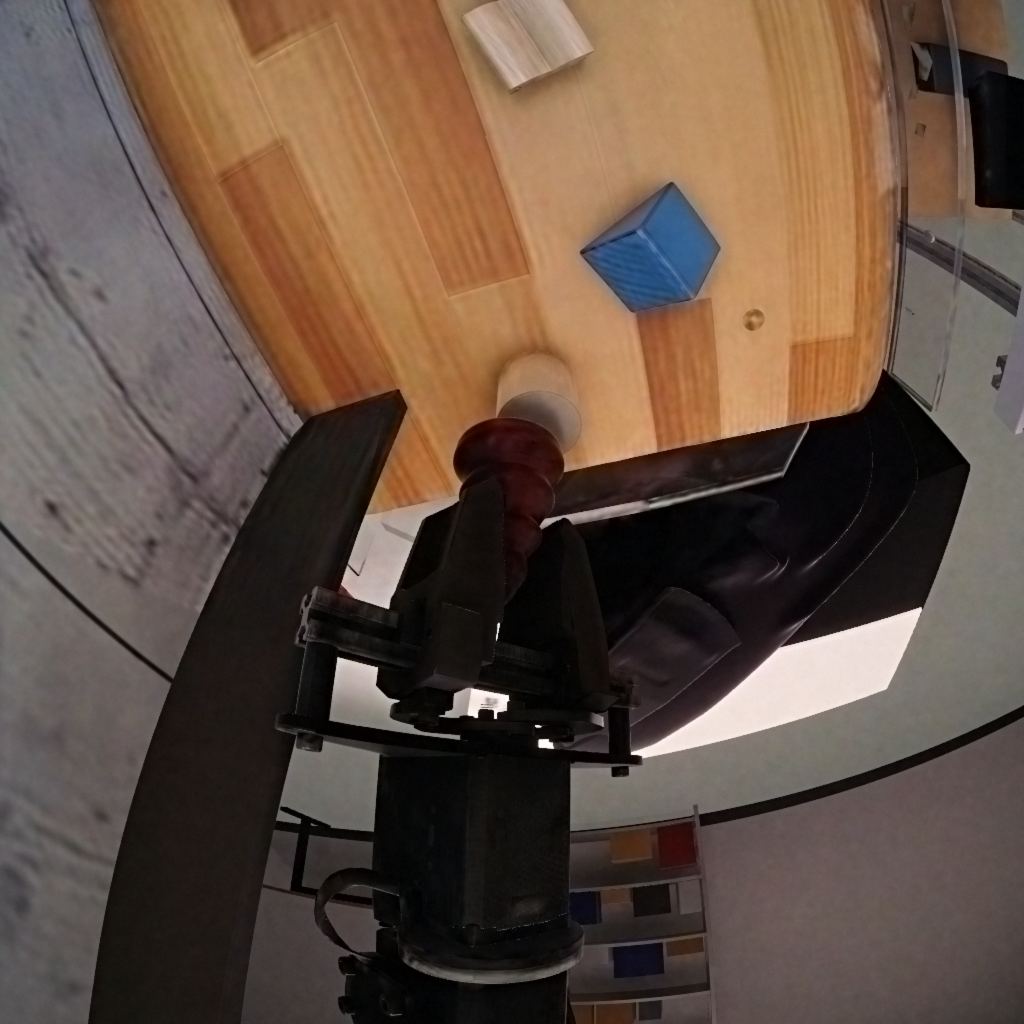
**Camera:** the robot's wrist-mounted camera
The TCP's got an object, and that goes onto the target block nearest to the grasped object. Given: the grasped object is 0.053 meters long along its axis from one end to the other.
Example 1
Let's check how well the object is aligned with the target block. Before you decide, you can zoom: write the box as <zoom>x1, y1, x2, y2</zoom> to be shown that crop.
<zoom>410, 300, 650, 540</zoom>
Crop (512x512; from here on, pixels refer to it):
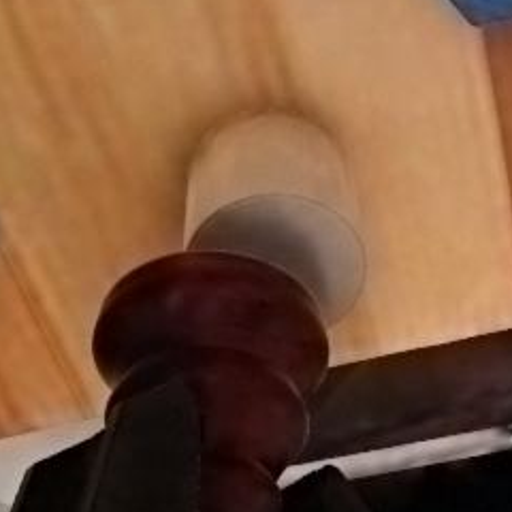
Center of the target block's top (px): [275, 273]
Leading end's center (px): [212, 310]
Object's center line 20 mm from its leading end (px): [206, 427]
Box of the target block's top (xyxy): [182, 193, 367, 346]
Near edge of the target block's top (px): [275, 193]
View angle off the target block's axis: 35°
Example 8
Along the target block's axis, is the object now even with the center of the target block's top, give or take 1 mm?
No
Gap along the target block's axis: 10.4 mm
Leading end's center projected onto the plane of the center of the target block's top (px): [214, 270]
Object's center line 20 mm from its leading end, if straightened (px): [210, 401]
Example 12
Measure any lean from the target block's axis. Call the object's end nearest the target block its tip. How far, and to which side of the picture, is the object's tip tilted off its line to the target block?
2° to the right
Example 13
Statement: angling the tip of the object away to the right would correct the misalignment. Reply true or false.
false
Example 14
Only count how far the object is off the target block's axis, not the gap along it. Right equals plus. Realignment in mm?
9.3 mm
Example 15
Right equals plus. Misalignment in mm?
-9.3 mm
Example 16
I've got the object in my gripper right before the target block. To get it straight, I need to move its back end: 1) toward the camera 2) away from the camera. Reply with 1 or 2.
1
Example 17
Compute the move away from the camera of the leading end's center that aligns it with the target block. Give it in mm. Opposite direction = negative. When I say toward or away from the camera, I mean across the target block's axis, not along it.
0.8
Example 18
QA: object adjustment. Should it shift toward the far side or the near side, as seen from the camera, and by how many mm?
Far side, 0.8 mm
